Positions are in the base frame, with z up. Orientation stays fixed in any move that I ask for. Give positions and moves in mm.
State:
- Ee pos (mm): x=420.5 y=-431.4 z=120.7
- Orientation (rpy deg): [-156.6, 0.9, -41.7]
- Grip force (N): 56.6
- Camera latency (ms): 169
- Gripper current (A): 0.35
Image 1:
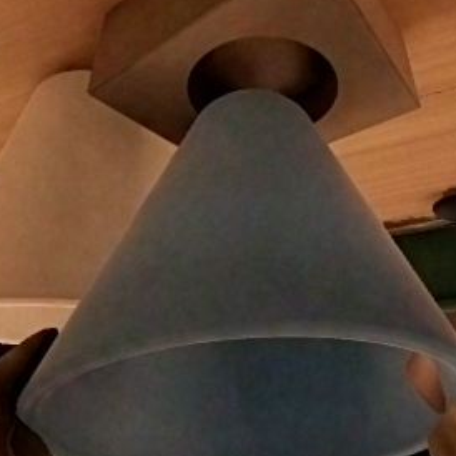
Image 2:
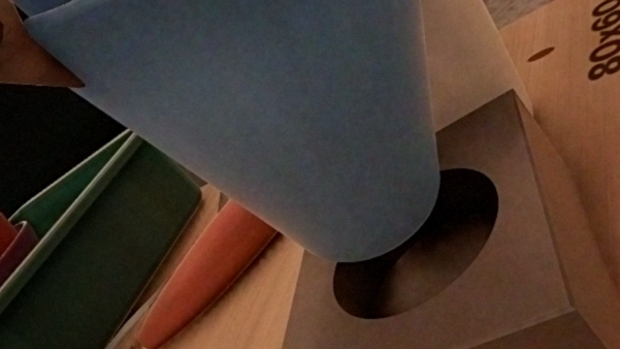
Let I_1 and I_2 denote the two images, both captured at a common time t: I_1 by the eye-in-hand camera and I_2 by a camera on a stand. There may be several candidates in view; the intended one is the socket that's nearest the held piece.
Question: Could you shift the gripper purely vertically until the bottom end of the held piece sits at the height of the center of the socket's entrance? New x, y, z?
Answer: x=420.5 y=-431.4 z=110.5
